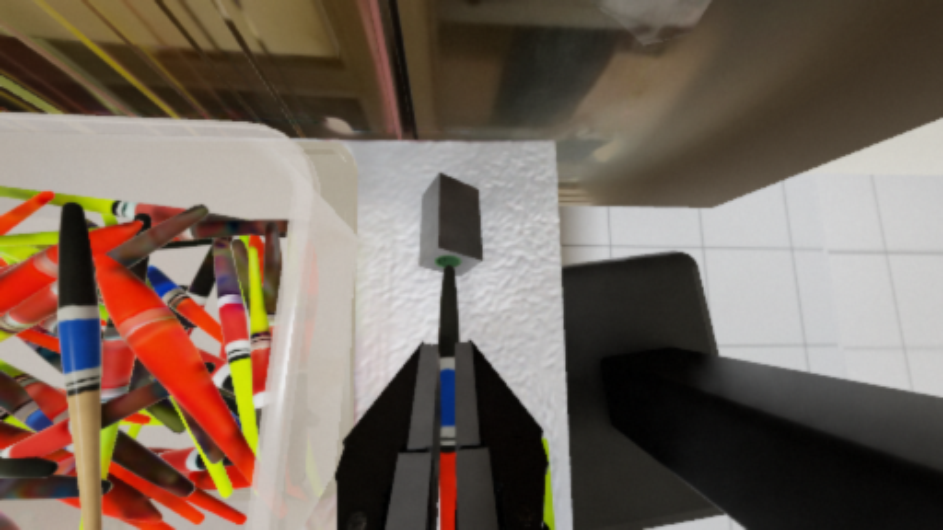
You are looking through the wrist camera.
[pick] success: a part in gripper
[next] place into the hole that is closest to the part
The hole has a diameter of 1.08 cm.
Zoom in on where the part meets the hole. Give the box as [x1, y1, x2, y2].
[340, 230, 530, 420]
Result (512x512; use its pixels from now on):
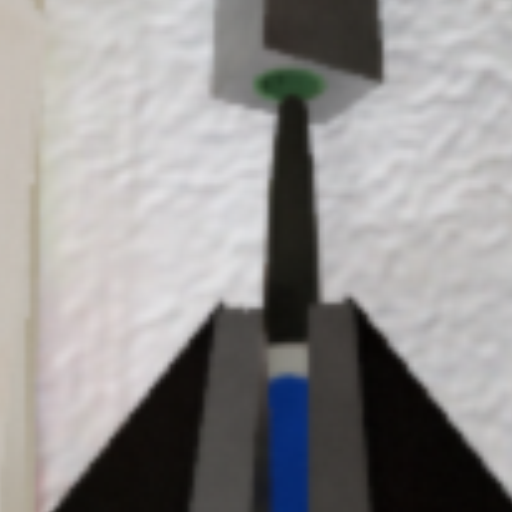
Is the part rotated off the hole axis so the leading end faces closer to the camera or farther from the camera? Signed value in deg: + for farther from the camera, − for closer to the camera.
0
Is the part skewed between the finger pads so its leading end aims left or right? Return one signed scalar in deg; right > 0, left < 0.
1
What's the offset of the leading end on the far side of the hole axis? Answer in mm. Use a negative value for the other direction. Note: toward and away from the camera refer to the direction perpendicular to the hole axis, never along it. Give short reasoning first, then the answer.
Leading end at (292, 99), hole at (289, 85)
Gap along the axis ≈ 4.3 mm
Pushed straight in, it lands at (292, 77)
Its miss has a component of 8.0 px closer to the camera
Scale that way ≈ 2.76 px/mm
Offset = 8.0 / 2.76 = 2.9 mm
Final answer: -2.9
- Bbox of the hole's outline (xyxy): [259, 71, 319, 99]
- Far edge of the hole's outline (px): (289, 100)
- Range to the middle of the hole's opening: 14.7 cm
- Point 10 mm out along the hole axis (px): (289, 136)
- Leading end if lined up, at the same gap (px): (289, 107)
